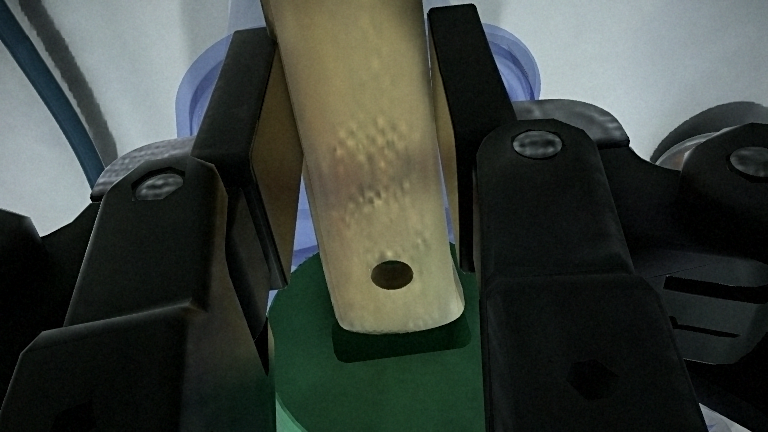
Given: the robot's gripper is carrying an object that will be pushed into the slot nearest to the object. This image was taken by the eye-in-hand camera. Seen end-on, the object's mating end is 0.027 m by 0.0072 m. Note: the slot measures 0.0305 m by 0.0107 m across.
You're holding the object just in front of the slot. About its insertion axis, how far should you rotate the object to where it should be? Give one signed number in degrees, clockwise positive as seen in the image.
-8°
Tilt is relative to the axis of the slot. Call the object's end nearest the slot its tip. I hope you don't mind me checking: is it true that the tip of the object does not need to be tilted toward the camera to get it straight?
Yes
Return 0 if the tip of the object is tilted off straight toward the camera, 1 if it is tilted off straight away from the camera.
0
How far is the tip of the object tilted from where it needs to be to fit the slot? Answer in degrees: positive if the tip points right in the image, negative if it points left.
+12°
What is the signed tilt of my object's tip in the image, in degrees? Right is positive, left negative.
12°
